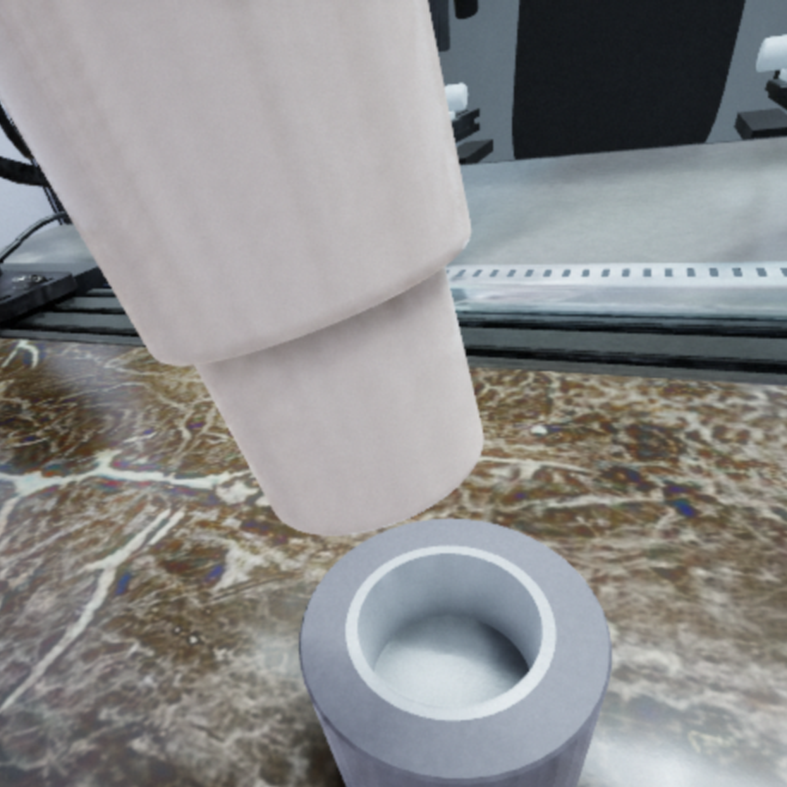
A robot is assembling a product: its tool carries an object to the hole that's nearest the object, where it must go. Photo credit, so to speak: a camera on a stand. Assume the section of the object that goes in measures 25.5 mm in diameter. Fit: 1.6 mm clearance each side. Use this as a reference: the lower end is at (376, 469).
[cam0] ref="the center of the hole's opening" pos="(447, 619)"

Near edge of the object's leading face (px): (374, 536)
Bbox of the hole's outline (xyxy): [357, 553, 542, 706]
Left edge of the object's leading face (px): (277, 497)
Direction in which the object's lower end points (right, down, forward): [0.32, 0.80, 0.51]
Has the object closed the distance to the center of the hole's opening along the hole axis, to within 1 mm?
No
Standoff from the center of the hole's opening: 33 mm
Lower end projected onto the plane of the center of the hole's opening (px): (402, 634)
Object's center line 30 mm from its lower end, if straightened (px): (329, 166)
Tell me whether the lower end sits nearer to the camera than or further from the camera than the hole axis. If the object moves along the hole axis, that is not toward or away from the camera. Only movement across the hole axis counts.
Nearer
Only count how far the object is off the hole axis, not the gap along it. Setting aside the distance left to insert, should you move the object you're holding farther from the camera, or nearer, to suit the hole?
Farther
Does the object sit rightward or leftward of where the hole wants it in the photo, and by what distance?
Leftward, 7 mm
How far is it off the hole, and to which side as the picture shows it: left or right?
7 mm to the left
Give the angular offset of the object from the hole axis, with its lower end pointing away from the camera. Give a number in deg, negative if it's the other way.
-6.7
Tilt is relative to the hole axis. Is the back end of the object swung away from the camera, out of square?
Yes
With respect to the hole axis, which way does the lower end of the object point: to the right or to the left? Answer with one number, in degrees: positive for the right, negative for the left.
11.0
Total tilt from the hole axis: 12.9°
